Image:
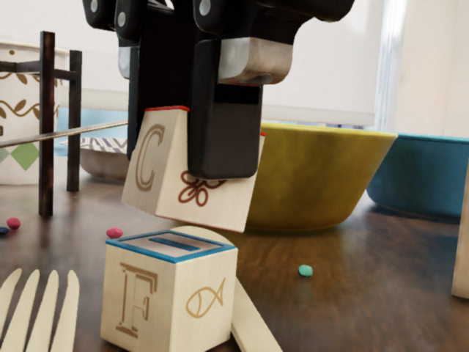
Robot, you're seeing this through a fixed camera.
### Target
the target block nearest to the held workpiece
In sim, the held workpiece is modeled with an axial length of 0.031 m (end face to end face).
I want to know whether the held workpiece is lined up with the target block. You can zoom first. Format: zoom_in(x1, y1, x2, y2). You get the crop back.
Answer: zoom_in(70, 90, 320, 340)
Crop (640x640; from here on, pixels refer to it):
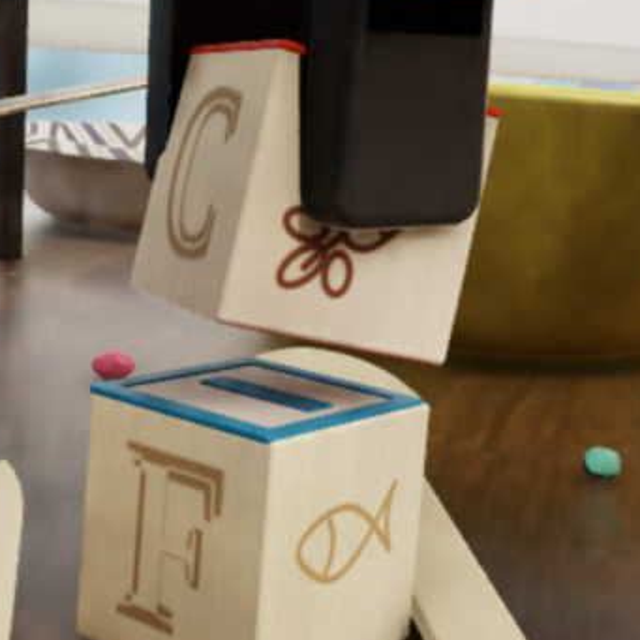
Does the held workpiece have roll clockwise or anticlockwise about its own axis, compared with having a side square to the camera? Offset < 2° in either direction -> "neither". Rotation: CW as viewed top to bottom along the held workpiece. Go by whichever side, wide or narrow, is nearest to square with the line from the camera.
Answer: anticlockwise
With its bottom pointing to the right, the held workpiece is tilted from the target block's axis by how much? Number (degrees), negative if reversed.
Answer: -9.7
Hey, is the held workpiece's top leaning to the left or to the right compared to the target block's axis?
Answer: right
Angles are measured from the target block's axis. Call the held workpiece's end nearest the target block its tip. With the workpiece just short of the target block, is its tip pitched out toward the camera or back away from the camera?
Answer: Out toward the camera
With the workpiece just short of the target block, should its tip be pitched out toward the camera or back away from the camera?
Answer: Back away from the camera
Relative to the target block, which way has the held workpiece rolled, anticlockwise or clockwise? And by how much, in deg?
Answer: 24.2° clockwise
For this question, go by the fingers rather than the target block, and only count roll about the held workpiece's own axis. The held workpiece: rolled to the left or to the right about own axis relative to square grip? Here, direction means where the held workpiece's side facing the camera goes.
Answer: left
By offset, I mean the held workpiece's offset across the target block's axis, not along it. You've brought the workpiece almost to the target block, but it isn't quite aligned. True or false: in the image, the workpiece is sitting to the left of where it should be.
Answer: False
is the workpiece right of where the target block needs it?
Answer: yes
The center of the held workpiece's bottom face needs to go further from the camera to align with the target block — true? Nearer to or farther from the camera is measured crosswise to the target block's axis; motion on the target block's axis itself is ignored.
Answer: no
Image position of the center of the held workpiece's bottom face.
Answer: (281, 325)
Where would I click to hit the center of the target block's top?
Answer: (262, 390)
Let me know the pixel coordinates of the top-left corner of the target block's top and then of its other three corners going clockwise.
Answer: (85, 383), (250, 352), (431, 397), (277, 440)
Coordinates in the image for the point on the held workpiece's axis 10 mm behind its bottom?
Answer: (301, 243)
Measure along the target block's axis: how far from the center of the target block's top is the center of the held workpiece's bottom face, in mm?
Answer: 7.6 mm
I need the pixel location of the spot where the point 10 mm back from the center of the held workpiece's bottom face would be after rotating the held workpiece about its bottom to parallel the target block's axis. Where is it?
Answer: (287, 242)
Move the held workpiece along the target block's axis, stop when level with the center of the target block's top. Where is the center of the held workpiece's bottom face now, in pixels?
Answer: (277, 387)
